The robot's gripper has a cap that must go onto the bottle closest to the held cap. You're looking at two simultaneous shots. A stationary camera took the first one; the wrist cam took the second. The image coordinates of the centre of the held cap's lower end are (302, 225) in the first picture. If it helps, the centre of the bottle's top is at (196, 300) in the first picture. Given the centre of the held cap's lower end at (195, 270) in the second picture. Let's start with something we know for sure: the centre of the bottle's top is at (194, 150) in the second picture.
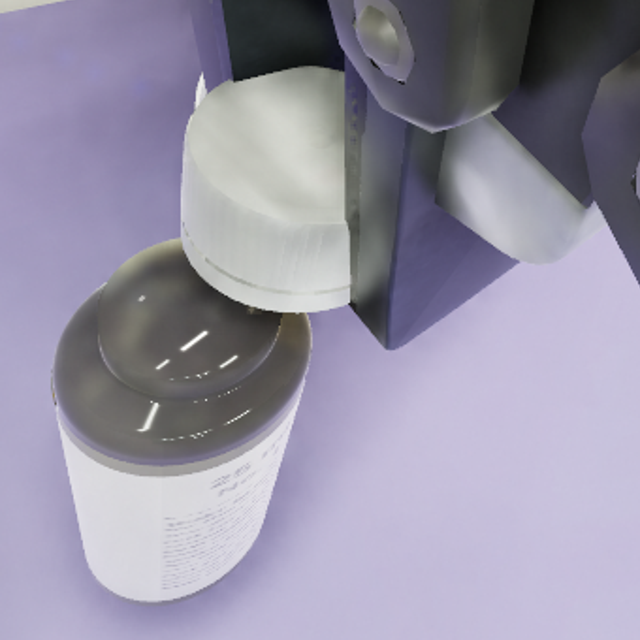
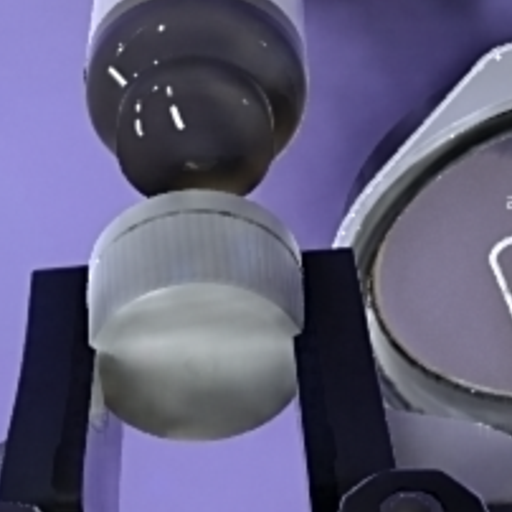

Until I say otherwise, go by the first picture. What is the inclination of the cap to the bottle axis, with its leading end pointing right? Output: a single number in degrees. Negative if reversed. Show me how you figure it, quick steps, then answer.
Leading end at (302, 225)
10 mm back along its center line: (314, 160)
If it were straight, that would be at (316, 163)
The difference has a component of 2.0 px left
At about 11.34 px/mm, that's 2.0 / 11.34 = 0.2 mm
Its back end leans asin(0.2 / 10) = 1° that way, so its leading end points right
Final answer: 1
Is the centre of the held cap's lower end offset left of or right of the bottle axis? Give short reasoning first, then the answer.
Leading end at (302, 225), bottle at (196, 300)
Gap along the axis ≈ 6.9 mm
Pushed straight on, it lands at (294, 262)
Its miss has a component of 91.1 px right
Scale that way ≈ 10.65 px/mm
Offset = 91.1 / 10.65 = 8.6 mm
Final answer: right
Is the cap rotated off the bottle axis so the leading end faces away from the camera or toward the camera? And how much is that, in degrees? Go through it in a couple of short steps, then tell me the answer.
If it were straight, the cap would be seen about 37° from end-on
It's seen about 39° from end-on
Its back end leans 39 - 37 = 2° away from the camera, so its leading end points toward the camera
Final answer: toward, 2°
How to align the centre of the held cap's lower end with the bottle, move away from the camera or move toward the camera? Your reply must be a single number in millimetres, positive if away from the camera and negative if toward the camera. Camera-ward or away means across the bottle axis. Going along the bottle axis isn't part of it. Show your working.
The first picture: leading end at (302, 225), bottle at (196, 300)
The second picture: leading end at (195, 270), bottle at (194, 150)
Let g be the gap along the axis, d the offset away from the first picture's camera, and s the offset to the right in the first picture
s ≈ 8.6 mm
In the first picture it looks 7.3 mm out along the axis: 0.52 g + 0.85 d - 0.08 s = 7.3
In the second picture it looks 0.4 mm across the axis (right is positive): 0.87 d - 0.49 s = 0.4
Solving: g = 6.7 mm, d = 5.3 mm
Final answer: -5.3
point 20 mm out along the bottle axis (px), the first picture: (205, 172)
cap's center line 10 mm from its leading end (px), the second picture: (197, 341)
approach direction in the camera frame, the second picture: [-0.01, -0.54, 0.84]
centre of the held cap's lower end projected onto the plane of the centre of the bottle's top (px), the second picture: (196, 226)
